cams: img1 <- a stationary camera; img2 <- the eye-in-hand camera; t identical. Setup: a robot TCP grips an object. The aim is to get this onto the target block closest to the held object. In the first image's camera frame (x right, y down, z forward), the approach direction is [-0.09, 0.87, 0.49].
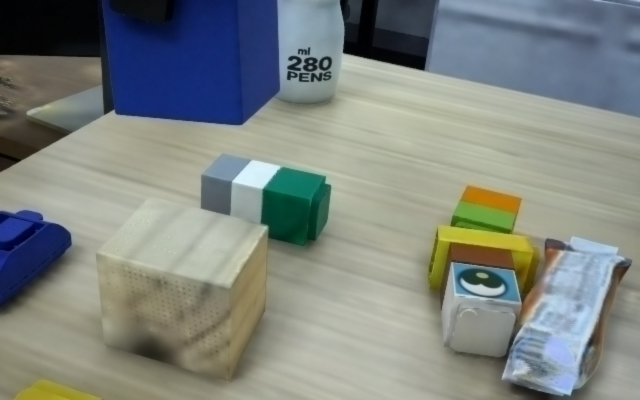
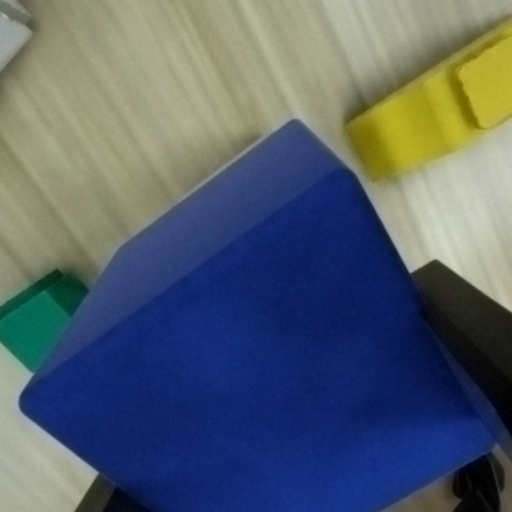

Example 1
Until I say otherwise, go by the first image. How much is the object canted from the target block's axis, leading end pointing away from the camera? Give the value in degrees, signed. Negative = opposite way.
-7
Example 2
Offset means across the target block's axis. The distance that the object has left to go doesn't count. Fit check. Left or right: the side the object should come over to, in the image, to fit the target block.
Left
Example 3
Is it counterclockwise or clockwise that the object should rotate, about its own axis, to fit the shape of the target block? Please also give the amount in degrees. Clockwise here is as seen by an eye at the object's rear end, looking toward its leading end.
0 degrees
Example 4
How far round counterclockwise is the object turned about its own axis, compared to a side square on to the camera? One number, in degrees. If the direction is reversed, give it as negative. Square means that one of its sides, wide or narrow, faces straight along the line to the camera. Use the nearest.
-26
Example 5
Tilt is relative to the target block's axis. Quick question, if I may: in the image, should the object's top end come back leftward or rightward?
It should come back 5° rightward.
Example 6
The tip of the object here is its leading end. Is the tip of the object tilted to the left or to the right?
The tip is tilted to the right.
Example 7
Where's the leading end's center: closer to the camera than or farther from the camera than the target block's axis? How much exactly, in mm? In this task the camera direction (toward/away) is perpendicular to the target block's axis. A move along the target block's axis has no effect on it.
3.7 mm closer
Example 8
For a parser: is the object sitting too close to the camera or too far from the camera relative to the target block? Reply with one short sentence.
It is too close to the camera.
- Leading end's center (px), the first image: (201, 104)
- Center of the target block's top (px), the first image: (186, 237)
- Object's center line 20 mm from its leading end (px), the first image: (198, 54)
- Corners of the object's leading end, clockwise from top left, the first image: (107, 116), (169, 84), (286, 93), (241, 129)
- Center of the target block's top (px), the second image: (265, 240)
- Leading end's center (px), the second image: (267, 272)
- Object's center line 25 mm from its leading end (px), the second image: (274, 325)
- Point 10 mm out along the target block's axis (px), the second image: (267, 246)
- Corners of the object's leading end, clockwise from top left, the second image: (108, 240), (297, 114), (402, 299), (244, 391)
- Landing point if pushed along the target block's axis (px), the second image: (258, 225)
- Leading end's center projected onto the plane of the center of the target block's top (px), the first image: (199, 242)
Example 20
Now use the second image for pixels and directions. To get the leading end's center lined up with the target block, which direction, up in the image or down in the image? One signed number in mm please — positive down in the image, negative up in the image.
6.2
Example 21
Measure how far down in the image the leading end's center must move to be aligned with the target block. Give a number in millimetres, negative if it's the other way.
6.2
